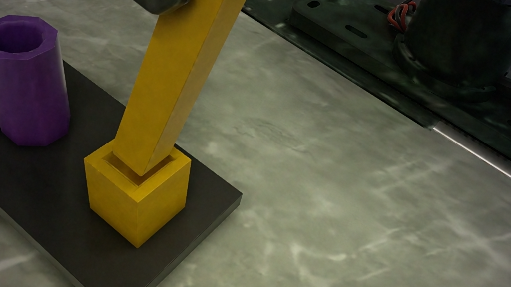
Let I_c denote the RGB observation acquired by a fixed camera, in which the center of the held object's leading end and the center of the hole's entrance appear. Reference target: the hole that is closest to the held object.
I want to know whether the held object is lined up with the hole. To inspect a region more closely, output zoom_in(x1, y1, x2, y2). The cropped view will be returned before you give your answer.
zoom_in(10, 20, 230, 240)
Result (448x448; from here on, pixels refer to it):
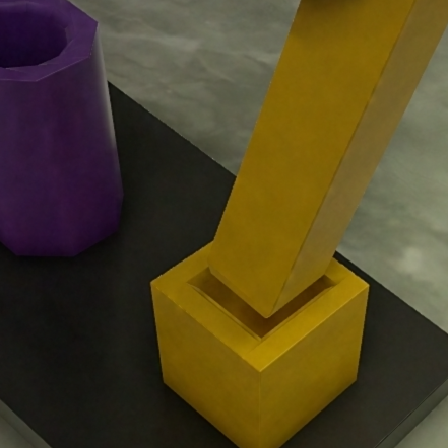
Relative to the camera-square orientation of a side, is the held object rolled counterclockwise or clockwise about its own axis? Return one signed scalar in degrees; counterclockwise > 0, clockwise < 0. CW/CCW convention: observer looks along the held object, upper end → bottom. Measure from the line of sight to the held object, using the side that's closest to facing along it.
-23.9
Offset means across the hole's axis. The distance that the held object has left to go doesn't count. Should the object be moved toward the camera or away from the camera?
away from the camera
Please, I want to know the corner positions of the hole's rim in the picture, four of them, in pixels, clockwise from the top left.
[189, 282], [264, 231], [333, 284], [260, 339]
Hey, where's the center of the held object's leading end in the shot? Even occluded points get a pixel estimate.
[262, 278]
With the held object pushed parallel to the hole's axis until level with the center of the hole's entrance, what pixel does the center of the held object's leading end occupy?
[262, 293]
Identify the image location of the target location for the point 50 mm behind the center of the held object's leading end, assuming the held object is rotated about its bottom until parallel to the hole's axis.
[263, 31]
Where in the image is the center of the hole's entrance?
[262, 283]
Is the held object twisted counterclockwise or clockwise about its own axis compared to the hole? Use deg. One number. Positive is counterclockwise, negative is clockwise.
5.1
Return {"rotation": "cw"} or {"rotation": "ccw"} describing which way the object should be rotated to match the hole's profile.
{"rotation": "cw"}
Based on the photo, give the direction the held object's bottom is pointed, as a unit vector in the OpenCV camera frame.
[-0.43, 0.63, 0.65]
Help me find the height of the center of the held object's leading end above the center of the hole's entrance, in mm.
4.0 mm
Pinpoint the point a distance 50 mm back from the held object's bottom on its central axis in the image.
[360, 48]
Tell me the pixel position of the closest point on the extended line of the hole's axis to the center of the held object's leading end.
[262, 268]
